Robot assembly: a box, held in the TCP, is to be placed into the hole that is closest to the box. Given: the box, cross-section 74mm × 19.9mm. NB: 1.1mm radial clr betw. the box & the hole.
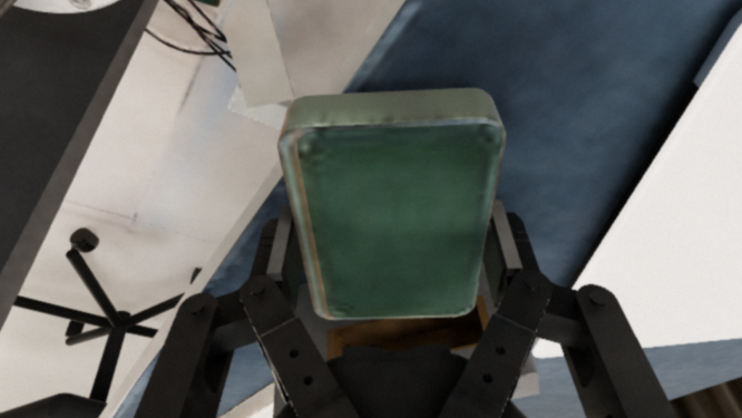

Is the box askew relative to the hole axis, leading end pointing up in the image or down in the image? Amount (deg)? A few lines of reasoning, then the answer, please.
Leading end at [393, 301]
50 mm back along its center line: [391, 230]
If it were straight, that would be at [360, 248]
The difference has a component of 15.7 px up in the image
At about 2.06 px/mm, that's 15.7 / 2.06 = 7.6 mm
Its tail end leans asin(7.6 / 50) = 9° that way, so its leading end points down in the image
Answer: down, 9 deg
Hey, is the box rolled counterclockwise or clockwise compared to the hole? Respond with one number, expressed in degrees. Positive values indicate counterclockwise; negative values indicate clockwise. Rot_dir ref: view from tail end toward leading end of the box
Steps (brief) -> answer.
Across its leading end, its midline runs from [326, 303] to [461, 299]
Matched to the hole, that would run from [326, 307] to [460, 295]
So it's rolled about 4° clockwise
Answer: -4
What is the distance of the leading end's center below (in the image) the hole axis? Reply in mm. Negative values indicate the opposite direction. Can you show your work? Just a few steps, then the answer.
Leading end at [393, 301], hole at [405, 335]
Gap along the axis ≈ 19.2 mm
Pushed straight in, it lands at [403, 317]
Its miss has a component of 18.6 px up in the image
Scale that way ≈ 1.89 px/mm
Offset = 18.6 / 1.89 = 9.8 mm
Answer: -9.8
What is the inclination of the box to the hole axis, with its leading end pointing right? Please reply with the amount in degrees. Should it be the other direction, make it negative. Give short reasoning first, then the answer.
Leading end at [393, 301]
50 mm back along its center line: [391, 230]
If it were straight, that would be at [360, 248]
The difference has a component of 30.3 px right
At about 2.37 px/mm, that's 30.3 / 2.37 = 12.8 mm
Its tail end leans asin(12.8 / 50) = 15° that way, so its leading end points left
Answer: -15
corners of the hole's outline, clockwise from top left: [333, 330], [474, 298], [486, 341], [335, 372]
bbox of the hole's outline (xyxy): [333, 298, 486, 372]
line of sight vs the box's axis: 34 deg
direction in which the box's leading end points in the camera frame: [0.04, 0.75, 0.66]
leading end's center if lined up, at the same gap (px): [395, 320]
